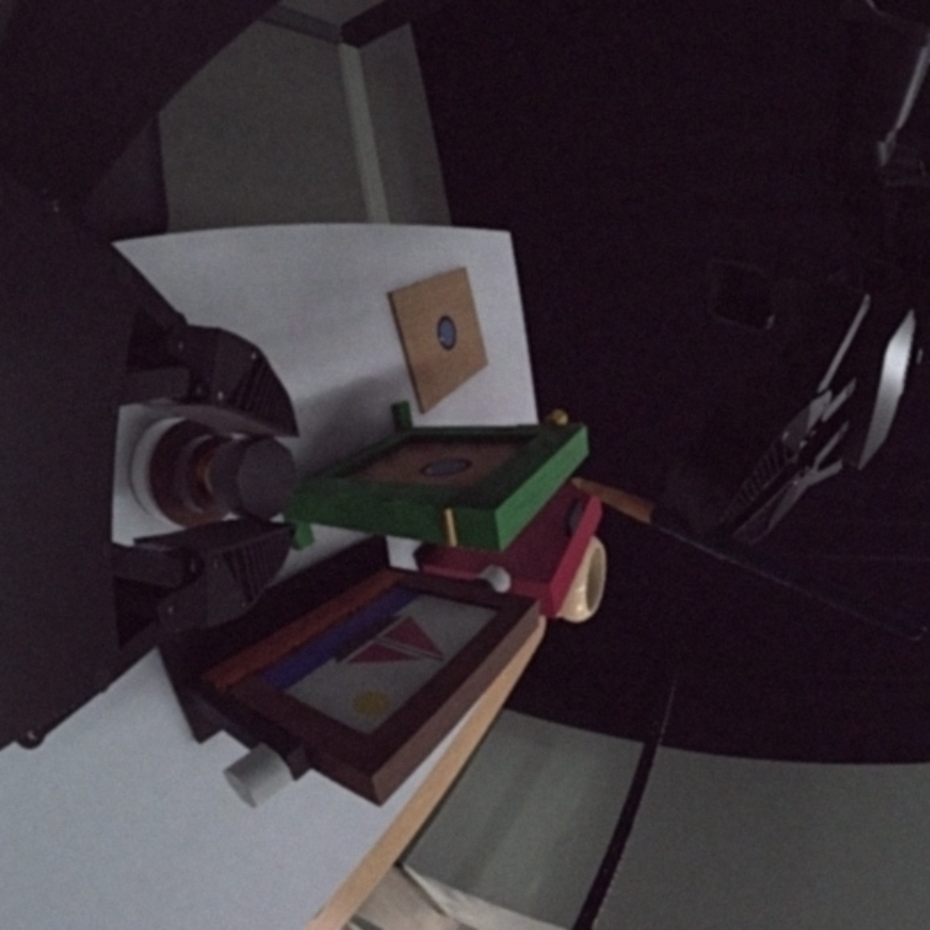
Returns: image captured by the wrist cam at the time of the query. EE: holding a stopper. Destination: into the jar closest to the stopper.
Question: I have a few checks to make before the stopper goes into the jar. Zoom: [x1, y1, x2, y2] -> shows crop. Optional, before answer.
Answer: [140, 410, 290, 560]
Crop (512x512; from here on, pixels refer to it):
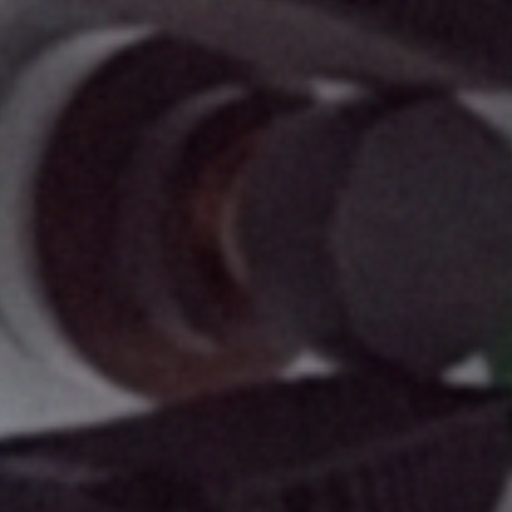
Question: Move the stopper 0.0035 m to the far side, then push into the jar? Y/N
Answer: No. Swing the stopper's rear end 7° to the near side, pivoting on its leading end. Then make that move, and push it straight in.
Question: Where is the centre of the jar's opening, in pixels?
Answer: x=271, y=224
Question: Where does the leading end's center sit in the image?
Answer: x=283, y=227
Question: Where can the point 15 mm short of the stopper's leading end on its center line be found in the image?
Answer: x=359, y=231
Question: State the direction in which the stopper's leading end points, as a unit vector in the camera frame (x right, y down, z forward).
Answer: [-0.92, -0.02, 0.40]
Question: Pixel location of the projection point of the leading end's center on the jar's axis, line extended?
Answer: x=306, y=227
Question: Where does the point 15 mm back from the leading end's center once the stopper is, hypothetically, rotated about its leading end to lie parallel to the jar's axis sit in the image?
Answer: x=347, y=234
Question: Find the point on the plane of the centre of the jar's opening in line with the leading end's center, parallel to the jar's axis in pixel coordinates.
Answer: x=249, y=224
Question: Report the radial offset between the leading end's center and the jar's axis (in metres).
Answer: 0.0035
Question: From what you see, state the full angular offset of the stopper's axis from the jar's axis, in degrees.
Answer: 7
